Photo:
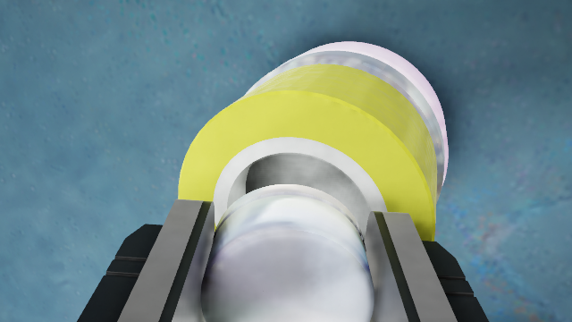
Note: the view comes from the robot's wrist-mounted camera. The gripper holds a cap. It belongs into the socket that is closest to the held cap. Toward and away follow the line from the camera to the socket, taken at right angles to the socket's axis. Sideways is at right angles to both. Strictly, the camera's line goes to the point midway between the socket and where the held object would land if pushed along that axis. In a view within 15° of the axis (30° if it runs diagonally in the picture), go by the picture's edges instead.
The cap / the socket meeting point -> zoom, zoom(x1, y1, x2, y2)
zoom(120, 52, 390, 322)
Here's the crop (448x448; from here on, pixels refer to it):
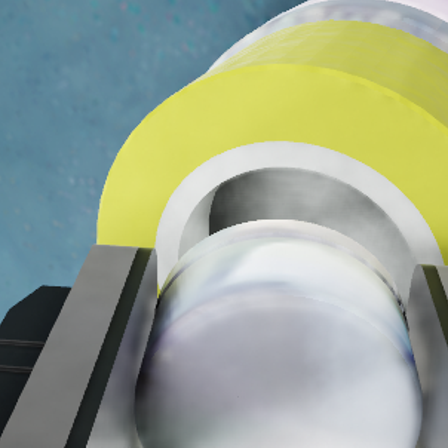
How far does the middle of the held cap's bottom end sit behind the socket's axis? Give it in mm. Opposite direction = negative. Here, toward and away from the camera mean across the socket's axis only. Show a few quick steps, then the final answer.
Leading end at [280, 324], socket at [294, 281]
Gap along the axis ≈ 5.8 mm
Pushed straight in, it lands at [292, 301]
Its miss has a component of 18.5 px away from the viewer
Scale that way ≈ 6.6 px/mm
Offset = 18.5 / 6.6 = 2.8 mm
So: 2.8
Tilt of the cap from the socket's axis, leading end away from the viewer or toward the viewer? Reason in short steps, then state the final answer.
Leading end at [280, 324]
10 mm back along its center line: [278, 370]
If it were straight, that would be at [255, 369]
The difference has a component of 8.3 px toward the viewer
At about 7.19 px/mm, that's 8.3 / 7.19 = 1.2 mm
Its back end leans asin(1.2 / 10) = 7° that way, so its leading end points away from the viewer
So: away
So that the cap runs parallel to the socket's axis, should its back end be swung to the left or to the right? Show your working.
Leading end at [280, 324]
10 mm back along its center line: [278, 370]
If it were straight, that would be at [255, 369]
The difference has a component of 21.1 px to the right
At about 8.95 px/mm, that's 21.1 / 8.95 = 2.4 mm
Its back end leans asin(2.4 / 10) = 14° that way, so its leading end points to the left
So: left
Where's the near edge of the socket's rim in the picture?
[349, 181]
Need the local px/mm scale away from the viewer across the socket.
6.7
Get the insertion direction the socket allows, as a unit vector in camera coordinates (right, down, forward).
[0.28, -0.35, 0.89]
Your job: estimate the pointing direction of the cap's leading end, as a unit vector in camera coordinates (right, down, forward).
[0.02, -0.36, 0.93]
